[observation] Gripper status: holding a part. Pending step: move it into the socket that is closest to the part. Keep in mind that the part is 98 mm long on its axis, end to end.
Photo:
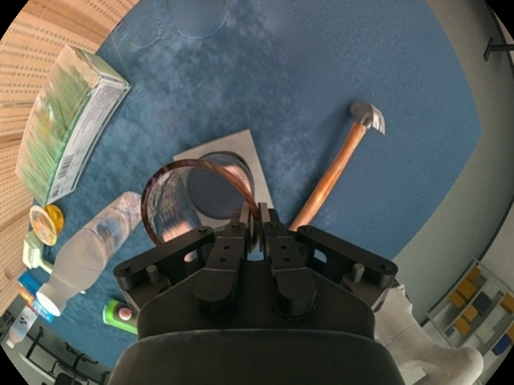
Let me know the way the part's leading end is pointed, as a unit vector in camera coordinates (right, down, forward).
[0.02, -0.29, 0.96]
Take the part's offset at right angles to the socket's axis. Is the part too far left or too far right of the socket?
left
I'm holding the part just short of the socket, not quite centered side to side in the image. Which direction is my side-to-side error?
Leftward.
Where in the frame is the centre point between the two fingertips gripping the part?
(255, 217)
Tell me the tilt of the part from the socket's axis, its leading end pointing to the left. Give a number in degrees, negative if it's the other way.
-8
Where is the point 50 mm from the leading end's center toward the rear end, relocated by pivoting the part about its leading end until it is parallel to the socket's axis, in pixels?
(217, 203)
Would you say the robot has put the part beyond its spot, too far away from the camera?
No
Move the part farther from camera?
Yes
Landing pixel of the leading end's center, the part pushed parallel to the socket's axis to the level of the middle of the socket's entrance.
(222, 173)
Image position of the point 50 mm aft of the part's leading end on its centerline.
(209, 201)
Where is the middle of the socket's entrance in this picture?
(223, 179)
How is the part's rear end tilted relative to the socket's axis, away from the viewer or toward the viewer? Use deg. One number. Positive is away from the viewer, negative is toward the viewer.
-1
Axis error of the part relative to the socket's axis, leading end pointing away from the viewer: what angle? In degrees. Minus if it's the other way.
+1
